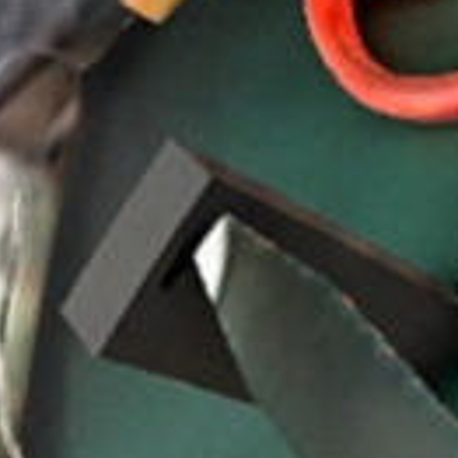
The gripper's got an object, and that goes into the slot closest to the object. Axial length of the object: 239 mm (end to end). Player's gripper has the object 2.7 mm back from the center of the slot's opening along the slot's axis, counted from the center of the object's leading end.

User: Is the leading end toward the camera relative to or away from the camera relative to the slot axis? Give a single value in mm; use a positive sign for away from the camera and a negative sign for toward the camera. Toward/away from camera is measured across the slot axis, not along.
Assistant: -1.1

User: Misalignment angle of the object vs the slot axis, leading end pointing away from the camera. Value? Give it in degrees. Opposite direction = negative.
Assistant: +3

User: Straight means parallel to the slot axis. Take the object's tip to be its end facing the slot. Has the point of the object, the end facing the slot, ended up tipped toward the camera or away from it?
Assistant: Away from it

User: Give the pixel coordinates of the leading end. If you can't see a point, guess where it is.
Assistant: (212, 236)

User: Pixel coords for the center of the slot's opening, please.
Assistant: (185, 256)

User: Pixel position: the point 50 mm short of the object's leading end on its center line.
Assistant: (356, 394)

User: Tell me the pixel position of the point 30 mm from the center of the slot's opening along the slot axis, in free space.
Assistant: (268, 345)

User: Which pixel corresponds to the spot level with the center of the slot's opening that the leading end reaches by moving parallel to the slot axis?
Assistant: (205, 229)

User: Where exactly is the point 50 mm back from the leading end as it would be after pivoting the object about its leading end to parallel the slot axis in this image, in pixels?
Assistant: (370, 398)
